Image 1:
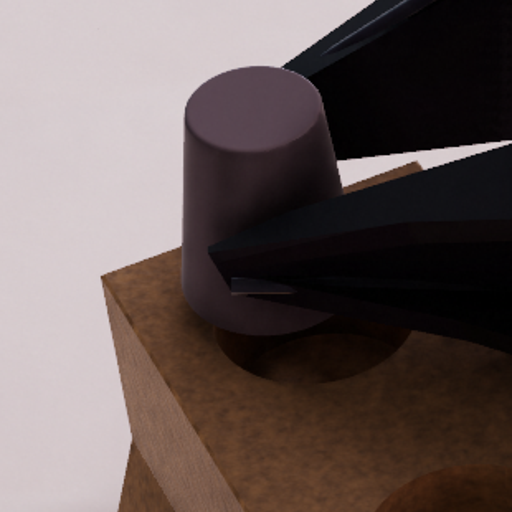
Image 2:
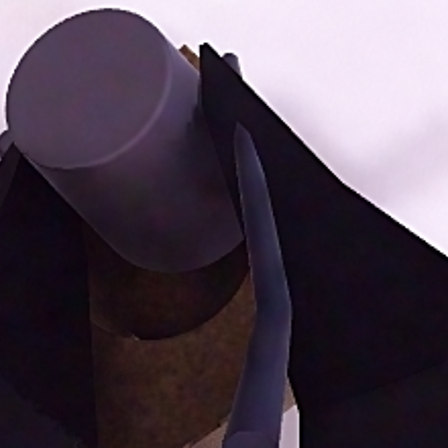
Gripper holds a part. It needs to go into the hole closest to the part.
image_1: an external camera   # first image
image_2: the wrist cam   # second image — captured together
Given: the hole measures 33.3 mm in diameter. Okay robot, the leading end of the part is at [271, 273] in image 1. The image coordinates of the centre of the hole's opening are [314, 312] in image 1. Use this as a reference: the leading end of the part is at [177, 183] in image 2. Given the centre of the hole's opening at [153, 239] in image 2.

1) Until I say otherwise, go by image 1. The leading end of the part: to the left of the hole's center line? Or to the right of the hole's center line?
left
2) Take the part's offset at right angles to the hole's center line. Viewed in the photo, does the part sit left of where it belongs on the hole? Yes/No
Yes
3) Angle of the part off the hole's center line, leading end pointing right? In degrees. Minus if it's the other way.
-1.5
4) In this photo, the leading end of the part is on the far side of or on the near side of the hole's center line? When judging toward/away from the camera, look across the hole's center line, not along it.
far side
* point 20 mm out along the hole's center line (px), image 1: [302, 219]
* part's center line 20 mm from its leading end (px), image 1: [260, 179]
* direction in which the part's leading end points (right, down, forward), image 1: [0.08, 0.71, 0.69]
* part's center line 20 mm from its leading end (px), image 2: [130, 134]
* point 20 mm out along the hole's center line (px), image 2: [101, 198]
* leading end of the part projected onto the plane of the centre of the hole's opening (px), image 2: [183, 190]
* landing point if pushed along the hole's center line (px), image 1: [273, 287]
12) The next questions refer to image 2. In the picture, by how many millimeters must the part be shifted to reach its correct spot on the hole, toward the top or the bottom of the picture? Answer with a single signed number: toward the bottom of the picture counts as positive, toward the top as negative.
+7.8 mm
